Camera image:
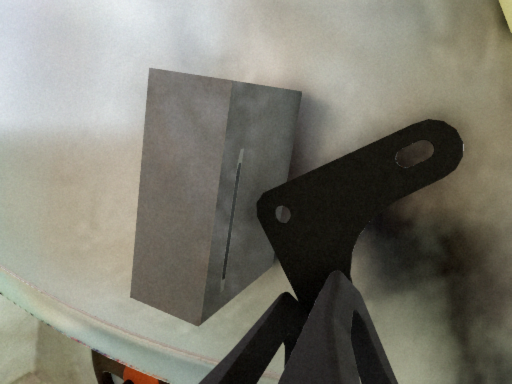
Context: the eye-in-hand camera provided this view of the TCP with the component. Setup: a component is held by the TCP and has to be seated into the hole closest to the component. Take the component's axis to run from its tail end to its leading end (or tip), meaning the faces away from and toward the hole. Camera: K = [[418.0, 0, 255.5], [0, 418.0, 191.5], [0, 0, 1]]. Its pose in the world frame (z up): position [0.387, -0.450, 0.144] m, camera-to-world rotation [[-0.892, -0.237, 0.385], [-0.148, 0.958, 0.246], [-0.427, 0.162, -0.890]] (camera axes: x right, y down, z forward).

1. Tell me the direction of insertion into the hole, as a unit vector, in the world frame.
[1.00, 0.00, 0.00]
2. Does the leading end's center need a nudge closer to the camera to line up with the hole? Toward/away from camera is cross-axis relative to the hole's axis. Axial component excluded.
Yes
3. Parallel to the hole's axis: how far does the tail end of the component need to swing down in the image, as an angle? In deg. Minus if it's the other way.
-7
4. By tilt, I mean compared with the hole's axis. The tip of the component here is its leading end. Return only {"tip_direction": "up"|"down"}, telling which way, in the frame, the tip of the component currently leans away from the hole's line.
{"tip_direction": "up"}
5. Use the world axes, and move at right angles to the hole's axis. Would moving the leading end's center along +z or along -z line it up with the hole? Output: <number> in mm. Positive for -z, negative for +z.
-9
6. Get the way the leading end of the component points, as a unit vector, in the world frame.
[0.99, -0.12, -0.05]
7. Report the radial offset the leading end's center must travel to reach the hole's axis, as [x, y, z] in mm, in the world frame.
[0.0, 7.7, 9.0]
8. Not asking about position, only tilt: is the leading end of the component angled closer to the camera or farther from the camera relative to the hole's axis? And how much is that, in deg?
0°
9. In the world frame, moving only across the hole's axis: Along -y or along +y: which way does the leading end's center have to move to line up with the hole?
+y
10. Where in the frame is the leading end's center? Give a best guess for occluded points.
[256, 202]
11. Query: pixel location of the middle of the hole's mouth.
[231, 223]
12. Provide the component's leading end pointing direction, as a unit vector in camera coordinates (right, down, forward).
[-0.85, -0.36, 0.39]
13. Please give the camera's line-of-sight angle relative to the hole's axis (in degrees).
65°
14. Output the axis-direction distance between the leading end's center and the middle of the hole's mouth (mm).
5 mm
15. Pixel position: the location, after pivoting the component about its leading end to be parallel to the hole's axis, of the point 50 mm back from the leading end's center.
[390, 239]
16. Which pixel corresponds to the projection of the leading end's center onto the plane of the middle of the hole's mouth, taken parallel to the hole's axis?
[244, 199]
